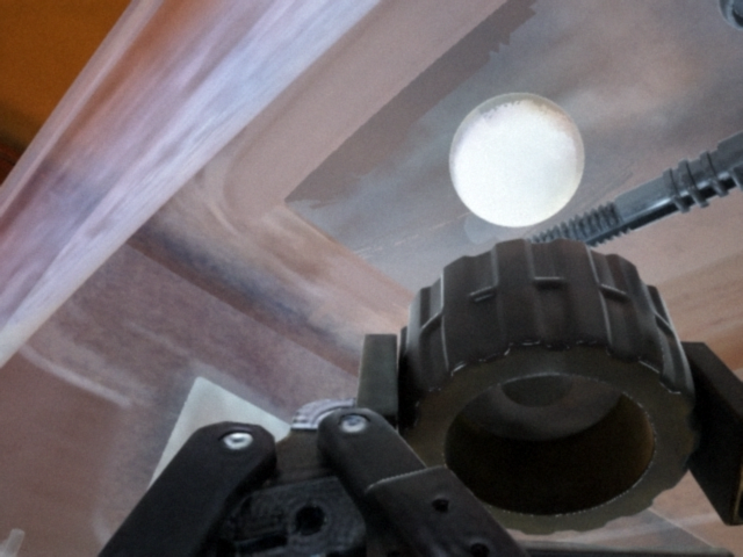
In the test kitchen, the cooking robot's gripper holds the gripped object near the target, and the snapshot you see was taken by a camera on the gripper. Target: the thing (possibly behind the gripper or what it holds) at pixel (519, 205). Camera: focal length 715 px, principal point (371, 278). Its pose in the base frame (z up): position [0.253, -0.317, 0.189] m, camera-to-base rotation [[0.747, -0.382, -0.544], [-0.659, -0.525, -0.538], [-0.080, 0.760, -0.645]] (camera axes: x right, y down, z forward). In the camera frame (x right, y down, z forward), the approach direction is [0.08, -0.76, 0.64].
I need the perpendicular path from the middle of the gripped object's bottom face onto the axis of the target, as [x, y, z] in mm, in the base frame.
[3.2, 6.1, 0.0]
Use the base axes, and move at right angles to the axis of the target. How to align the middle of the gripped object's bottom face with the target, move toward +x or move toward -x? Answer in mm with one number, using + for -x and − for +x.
-3.2
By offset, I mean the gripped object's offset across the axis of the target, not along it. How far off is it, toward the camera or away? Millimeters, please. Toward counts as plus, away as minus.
-6.9 mm
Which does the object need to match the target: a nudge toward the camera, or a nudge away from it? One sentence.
It needs a nudge toward the camera.
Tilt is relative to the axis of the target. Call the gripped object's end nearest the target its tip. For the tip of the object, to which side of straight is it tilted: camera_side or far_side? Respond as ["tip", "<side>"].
["tip", "far_side"]
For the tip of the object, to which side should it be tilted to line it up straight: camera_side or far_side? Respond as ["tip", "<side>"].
["tip", "camera_side"]
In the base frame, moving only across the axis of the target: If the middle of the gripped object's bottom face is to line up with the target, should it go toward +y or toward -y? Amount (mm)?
6.1 mm +y
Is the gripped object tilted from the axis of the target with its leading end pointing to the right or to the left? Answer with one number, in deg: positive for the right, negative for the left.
-3
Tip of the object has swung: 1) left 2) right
1
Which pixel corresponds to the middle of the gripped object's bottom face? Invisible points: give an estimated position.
(530, 345)
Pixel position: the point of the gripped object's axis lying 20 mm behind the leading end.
(540, 408)
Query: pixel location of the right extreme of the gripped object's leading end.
(669, 334)
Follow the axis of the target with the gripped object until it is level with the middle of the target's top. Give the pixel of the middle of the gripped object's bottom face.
(521, 224)
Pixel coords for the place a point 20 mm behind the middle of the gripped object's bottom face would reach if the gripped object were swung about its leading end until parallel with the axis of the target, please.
(536, 422)
